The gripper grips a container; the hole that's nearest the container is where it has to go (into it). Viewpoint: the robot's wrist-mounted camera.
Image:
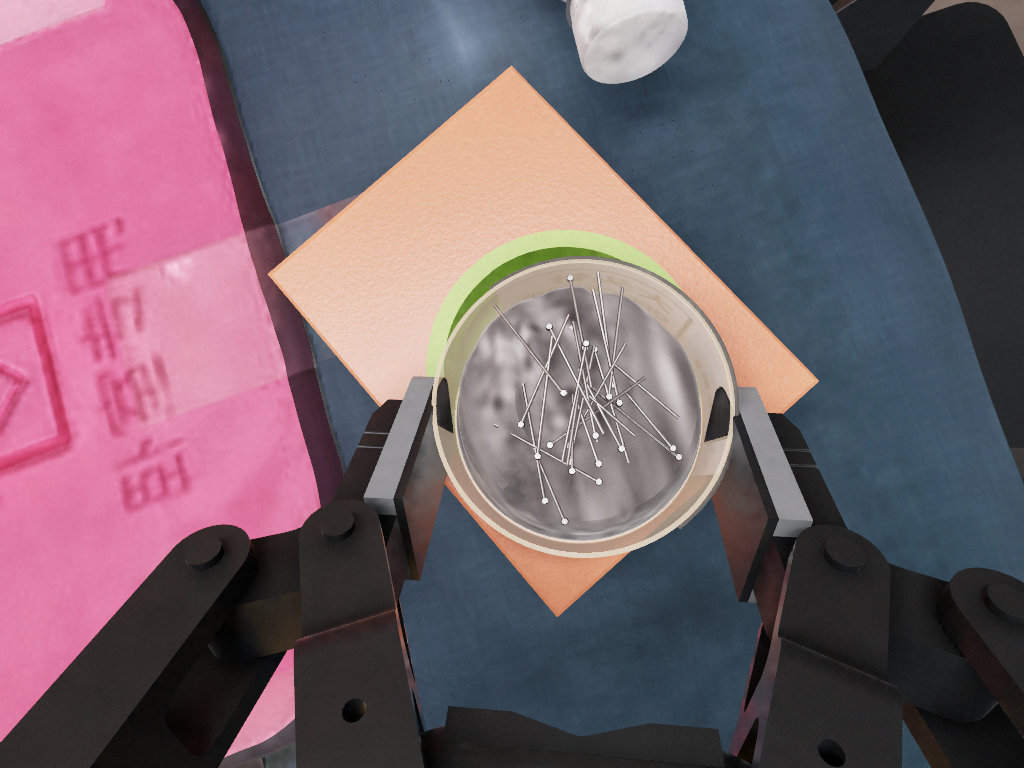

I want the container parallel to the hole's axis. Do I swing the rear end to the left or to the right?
right
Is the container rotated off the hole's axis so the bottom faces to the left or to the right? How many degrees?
right, 2 deg
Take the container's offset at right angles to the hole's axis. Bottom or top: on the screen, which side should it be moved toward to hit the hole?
top
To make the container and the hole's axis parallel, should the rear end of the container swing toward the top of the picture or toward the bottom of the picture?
down
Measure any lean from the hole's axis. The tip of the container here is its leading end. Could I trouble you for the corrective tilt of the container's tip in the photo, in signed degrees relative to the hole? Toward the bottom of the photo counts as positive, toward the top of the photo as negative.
-3°
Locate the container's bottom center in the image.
[576, 416]
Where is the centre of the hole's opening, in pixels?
[564, 364]
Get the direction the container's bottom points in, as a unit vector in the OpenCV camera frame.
[0.08, 0.17, 0.98]
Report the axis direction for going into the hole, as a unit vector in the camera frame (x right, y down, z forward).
[0.05, 0.11, 0.99]
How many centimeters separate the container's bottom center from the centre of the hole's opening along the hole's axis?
Unclear from nearly end-on: about 0.00 to 1.20 cm. A look from the side would settle it.
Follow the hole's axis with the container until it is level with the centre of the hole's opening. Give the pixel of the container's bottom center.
[574, 418]
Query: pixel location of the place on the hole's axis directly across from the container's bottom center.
[565, 358]
